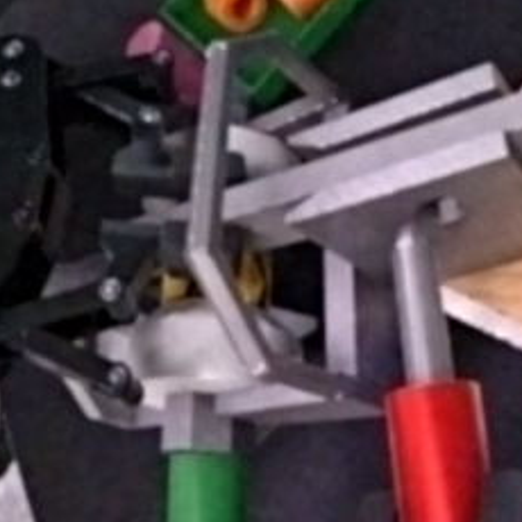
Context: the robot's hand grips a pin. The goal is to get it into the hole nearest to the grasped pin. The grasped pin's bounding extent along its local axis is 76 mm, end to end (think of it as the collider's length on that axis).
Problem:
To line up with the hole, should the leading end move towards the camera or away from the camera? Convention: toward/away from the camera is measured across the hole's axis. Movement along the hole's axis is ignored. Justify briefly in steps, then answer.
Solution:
Leading end at (410, 227), hole at (440, 210)
Gap along the axis ≈ 4.1 mm
Pushed straight in, it lands at (409, 209)
Its miss has a component of 3.9 px towards the camera
Scale that way ≈ 2.16 px/mm
Offset = 3.9 / 2.16 = 1.8 mm
Answer: away
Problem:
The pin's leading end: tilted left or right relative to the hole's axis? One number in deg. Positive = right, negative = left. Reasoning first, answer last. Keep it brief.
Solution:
Leading end at (410, 227)
50 mm back along its center line: (442, 475)
If it were straight, that would be at (428, 476)
The difference has a component of 14.0 px right
At about 5.61 px/mm, that's 14.0 / 5.61 = 2.5 mm
Its back end leans asin(2.5 / 50) = 3° that way, so its leading end points left
Answer: -3
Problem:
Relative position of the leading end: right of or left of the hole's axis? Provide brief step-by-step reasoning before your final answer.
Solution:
Leading end at (410, 227), hole at (440, 210)
Gap along the axis ≈ 4.1 mm
Pushed straight in, it lands at (409, 209)
Its miss has a component of 31.3 px left
Scale that way ≈ 4.84 px/mm
Offset = 31.3 / 4.84 = 6.5 mm
Answer: left
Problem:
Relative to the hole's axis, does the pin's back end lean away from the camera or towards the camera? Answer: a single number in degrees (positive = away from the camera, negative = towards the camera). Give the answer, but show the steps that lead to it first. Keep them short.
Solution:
If it were straight, the pin would be seen about 65° from end-on
It's seen about 69° from end-on
Its back end leans 69 - 65 = 4° away from the camera, so its leading end points towards the camera
Answer: 4
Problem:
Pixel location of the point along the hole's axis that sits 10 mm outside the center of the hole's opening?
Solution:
(445, 254)
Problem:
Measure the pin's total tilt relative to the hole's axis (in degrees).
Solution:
5°
